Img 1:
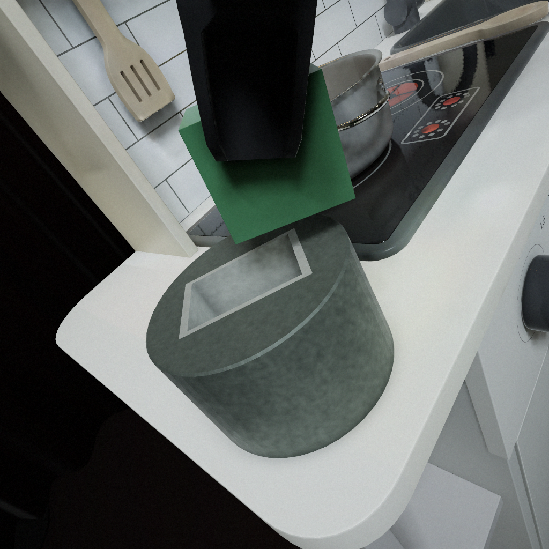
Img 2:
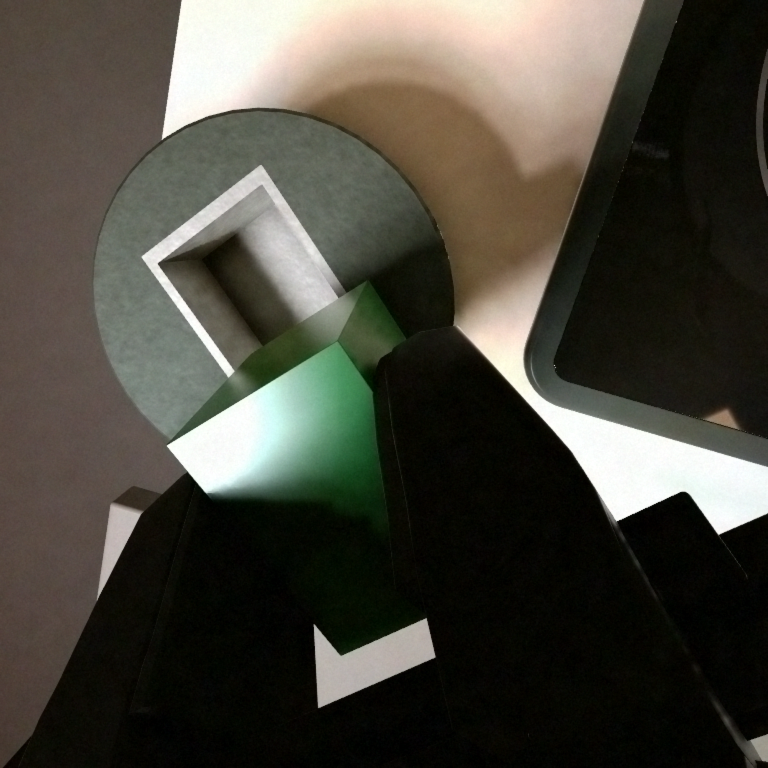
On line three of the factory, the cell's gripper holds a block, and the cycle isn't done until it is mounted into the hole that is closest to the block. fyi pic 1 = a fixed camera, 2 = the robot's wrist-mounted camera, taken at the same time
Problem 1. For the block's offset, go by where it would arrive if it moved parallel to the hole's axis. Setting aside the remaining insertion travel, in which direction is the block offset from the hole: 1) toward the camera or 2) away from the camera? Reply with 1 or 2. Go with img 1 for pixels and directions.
2

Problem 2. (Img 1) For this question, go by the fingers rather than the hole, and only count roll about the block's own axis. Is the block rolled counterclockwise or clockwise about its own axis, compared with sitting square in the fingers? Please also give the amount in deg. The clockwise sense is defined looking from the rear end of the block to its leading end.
clockwise, 1 deg

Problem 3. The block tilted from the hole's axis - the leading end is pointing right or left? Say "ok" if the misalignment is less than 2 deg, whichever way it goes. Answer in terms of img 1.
left

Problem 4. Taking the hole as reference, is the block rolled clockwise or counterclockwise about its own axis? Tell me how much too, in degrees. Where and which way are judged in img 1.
clockwise, 2 deg

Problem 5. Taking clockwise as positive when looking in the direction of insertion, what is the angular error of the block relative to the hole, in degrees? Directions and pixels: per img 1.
2°

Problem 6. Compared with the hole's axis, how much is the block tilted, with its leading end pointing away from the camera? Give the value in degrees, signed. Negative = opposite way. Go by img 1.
3

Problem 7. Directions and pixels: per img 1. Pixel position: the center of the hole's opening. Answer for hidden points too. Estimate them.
(240, 279)

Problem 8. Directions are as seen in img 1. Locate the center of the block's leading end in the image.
(288, 204)

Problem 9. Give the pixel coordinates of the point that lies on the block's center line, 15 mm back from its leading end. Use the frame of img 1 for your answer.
(272, 162)

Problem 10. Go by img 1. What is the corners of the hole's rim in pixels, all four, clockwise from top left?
(191, 283), (287, 234), (302, 274), (187, 331)

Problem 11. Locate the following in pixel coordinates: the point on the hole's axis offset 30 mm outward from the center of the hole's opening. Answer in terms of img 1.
(190, 205)

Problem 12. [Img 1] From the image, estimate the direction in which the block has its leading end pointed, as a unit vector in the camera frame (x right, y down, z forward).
[0.35, 0.75, 0.56]

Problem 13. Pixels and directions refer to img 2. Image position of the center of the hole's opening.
(267, 309)

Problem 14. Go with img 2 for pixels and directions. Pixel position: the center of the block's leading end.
(366, 404)

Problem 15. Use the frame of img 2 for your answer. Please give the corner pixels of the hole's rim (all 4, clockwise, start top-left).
(157, 263), (262, 183), (377, 356), (271, 423)

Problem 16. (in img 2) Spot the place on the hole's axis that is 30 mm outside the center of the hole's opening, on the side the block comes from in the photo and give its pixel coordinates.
(208, 334)

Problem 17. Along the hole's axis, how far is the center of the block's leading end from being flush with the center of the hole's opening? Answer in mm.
11.7 mm

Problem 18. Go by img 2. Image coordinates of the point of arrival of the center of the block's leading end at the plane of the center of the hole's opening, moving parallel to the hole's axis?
(374, 387)

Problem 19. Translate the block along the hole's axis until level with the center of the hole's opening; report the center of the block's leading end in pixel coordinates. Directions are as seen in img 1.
(303, 232)
